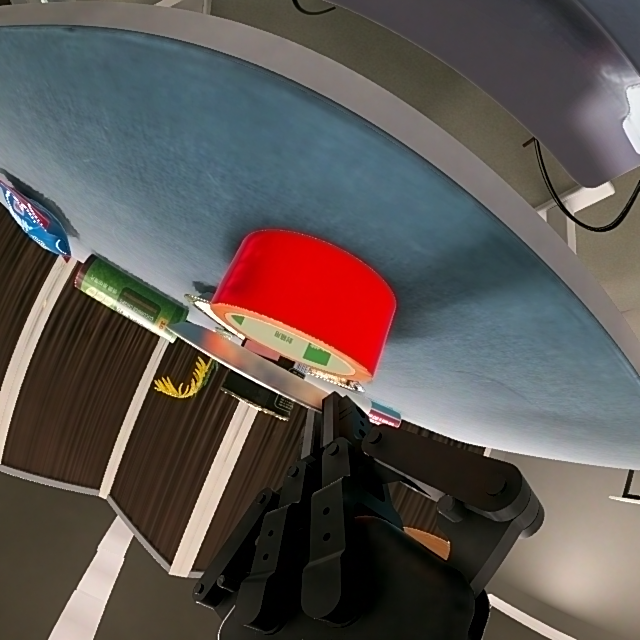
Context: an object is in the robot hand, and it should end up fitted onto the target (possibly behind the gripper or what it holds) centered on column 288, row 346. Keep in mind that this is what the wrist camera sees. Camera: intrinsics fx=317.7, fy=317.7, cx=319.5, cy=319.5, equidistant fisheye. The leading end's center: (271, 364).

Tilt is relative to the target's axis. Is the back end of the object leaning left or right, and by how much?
Left, 4°
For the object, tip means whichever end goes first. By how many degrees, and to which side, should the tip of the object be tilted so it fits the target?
4° to the left
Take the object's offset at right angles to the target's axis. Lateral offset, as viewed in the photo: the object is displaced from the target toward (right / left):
Left
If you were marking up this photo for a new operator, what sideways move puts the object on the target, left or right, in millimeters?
Right, 5 mm
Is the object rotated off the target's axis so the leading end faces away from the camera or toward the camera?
Toward
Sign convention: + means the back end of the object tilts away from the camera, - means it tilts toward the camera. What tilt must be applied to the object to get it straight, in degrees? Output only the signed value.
-3
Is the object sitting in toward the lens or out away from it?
out
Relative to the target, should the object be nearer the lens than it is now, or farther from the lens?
Nearer
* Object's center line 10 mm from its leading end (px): (264, 378)
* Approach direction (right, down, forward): [0.38, -0.88, 0.27]
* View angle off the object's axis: 89 deg
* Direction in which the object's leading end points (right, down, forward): [0.45, -0.86, 0.22]
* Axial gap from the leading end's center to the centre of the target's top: 11 mm
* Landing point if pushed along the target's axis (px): (278, 349)
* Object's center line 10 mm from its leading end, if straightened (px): (265, 378)
